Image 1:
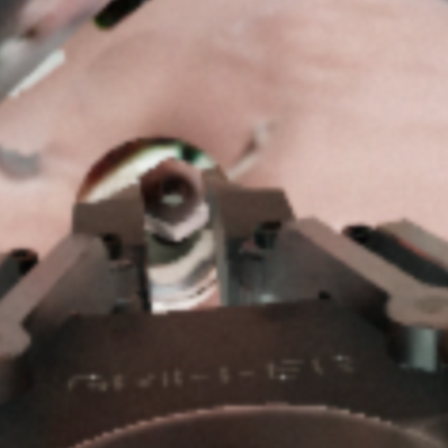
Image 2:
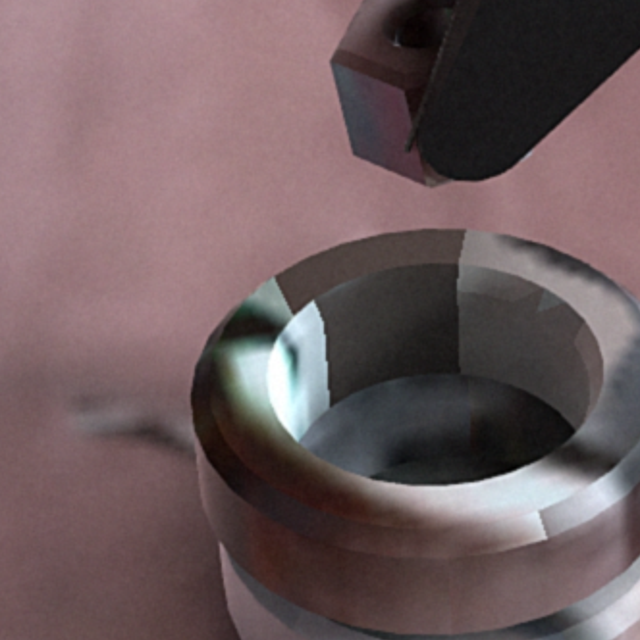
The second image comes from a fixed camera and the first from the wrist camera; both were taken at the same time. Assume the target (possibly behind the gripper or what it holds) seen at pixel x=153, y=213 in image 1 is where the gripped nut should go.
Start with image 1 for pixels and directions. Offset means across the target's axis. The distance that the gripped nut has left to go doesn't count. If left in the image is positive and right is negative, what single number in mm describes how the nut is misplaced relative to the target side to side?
-6.1 mm

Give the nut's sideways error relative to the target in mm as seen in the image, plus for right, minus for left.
+6.1 mm

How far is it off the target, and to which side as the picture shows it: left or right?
6.1 mm to the right

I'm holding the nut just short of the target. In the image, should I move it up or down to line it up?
up

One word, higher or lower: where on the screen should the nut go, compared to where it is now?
higher

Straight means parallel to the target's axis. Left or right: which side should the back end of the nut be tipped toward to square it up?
Left

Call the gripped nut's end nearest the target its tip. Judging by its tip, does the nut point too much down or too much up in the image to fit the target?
down

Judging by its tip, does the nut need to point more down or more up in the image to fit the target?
up

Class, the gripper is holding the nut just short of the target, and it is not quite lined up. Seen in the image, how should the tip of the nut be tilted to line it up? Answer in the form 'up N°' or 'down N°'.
up 8°
